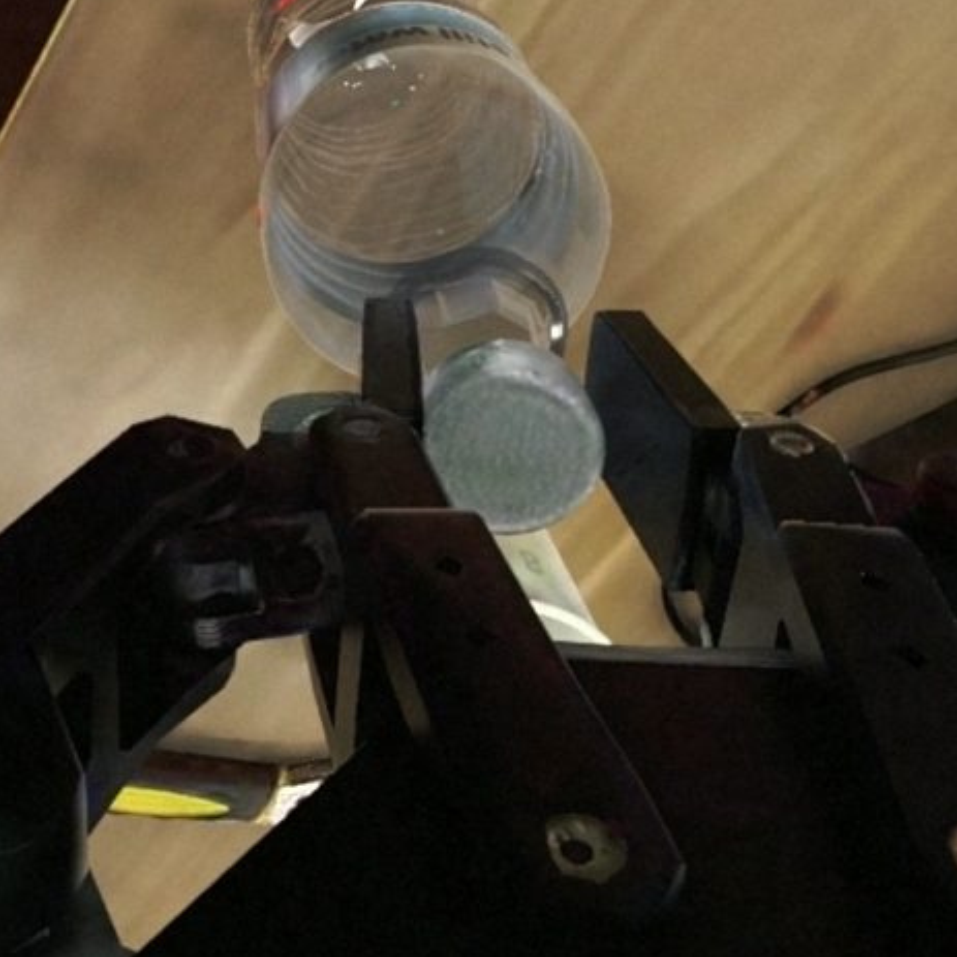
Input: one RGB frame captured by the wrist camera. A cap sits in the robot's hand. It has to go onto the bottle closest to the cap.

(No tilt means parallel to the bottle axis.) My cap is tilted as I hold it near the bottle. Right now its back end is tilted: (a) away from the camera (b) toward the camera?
b

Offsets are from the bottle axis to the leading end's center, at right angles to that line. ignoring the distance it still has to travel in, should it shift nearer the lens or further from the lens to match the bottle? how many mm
nearer the lens, 6.5 mm

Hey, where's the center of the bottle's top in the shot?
(483,368)

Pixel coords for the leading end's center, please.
(500,419)

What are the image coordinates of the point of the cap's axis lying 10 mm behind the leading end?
(512,459)

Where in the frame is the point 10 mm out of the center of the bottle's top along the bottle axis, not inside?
(497,409)

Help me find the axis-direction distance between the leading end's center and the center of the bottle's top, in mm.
4.0

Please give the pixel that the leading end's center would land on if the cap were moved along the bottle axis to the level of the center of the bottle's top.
(494,402)
